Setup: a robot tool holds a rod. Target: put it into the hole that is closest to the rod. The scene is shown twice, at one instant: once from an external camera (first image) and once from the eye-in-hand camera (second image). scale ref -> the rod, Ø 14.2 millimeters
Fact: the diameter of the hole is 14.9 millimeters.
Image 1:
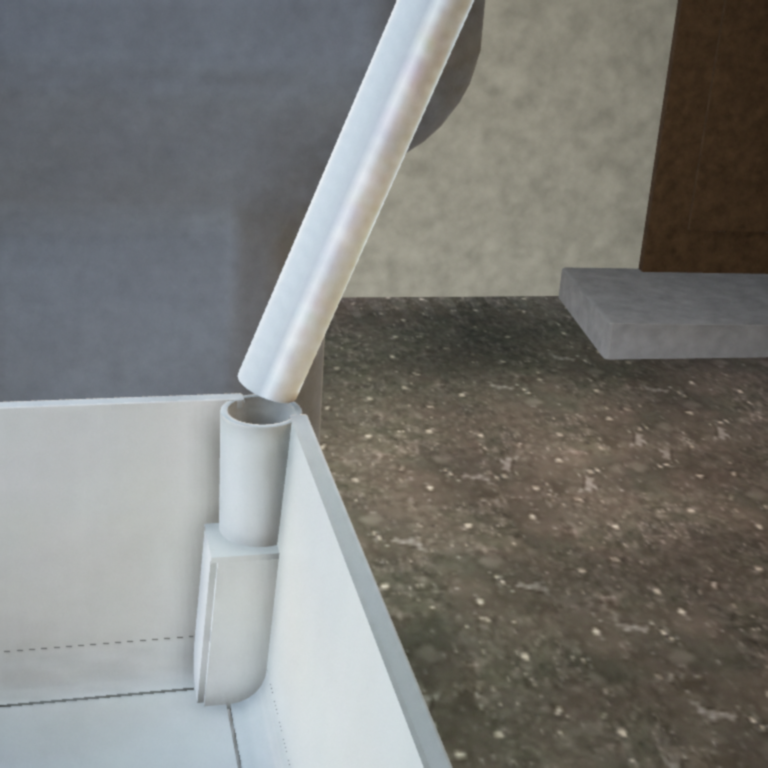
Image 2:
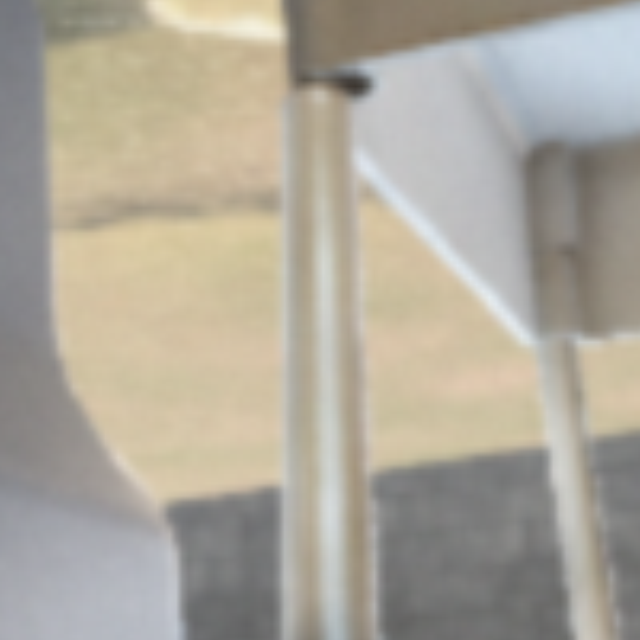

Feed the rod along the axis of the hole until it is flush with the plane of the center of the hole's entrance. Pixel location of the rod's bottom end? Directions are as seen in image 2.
(315, 89)

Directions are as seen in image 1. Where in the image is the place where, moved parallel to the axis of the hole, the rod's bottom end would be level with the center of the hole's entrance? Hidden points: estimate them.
(266, 402)

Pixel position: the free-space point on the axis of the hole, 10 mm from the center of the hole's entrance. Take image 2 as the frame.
(341, 135)

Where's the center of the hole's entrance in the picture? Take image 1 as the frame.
(261, 409)

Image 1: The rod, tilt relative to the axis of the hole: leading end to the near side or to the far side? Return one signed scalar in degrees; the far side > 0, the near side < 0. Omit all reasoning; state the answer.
0

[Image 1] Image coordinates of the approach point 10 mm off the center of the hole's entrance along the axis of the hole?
(262, 368)

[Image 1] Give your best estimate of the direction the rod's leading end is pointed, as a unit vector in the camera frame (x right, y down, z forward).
[-0.40, 0.86, 0.32]

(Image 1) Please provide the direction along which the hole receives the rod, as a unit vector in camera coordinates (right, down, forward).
[-0.06, 0.92, 0.39]

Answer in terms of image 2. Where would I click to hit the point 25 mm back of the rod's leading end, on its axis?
(320, 207)

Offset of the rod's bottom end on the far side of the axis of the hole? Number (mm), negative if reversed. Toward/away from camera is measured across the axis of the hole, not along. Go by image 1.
4.0

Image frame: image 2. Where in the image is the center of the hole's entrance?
(336, 88)

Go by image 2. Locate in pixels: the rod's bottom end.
(317, 107)

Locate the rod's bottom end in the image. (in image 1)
(266, 387)

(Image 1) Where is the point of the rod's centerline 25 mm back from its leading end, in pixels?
(309, 290)

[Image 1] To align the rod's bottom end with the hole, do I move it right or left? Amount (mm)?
1.1 mm left

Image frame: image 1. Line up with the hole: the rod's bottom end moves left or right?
Left
